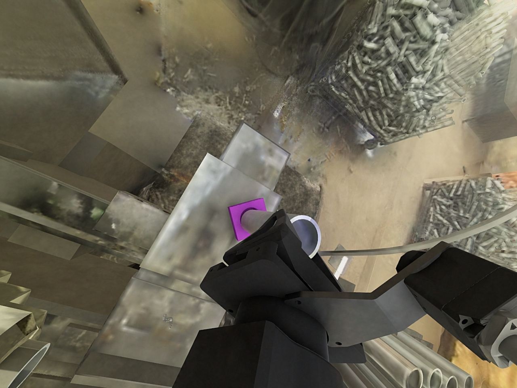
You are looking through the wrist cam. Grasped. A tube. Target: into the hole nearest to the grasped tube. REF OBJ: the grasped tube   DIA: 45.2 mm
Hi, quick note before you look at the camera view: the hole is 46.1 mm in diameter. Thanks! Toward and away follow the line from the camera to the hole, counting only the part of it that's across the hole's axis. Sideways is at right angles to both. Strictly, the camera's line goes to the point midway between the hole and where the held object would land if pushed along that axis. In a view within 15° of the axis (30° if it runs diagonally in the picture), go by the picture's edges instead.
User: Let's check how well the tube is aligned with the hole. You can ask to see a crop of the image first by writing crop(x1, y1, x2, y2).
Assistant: crop(220, 180, 320, 280)
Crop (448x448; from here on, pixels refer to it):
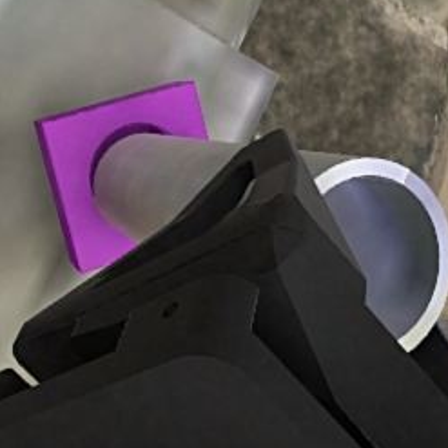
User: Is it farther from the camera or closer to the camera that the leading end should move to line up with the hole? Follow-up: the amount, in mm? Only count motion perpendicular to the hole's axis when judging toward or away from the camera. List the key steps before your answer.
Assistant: Leading end at (143, 184), hole at (140, 174)
Gap along the axis ≈ 3.3 mm
Pushed straight in, it lands at (141, 183)
Its miss has a component of 4.4 px farther from the camera
Scale that way ≈ 2.14 px/mm
Offset = 4.4 / 2.14 = 2.1 mm
So: 2.1 mm closer
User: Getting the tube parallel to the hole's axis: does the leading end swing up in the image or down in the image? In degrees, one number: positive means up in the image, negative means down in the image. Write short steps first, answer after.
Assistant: Leading end at (143, 184)
50 mm back along its center line: (183, 198)
If it were straight, that would be at (182, 200)
The difference has a component of 2.6 px up in the image
At about 2.71 px/mm, that's 2.6 / 2.71 = 1.0 mm
Its back end leans asin(1.0 / 50) = 1° that way, so its leading end points down in the image
So: +1
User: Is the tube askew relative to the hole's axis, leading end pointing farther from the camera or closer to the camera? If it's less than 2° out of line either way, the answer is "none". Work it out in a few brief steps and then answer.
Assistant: If it were straight, the tube would be seen about 18° from end-on
It's seen about 18° from end-on
Its back end leans 18 - 18 = 0°
So: none
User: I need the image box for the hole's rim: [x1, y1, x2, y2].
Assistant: [89, 122, 189, 226]
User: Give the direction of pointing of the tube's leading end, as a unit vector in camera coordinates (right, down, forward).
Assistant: [-0.33, 0.06, 0.94]
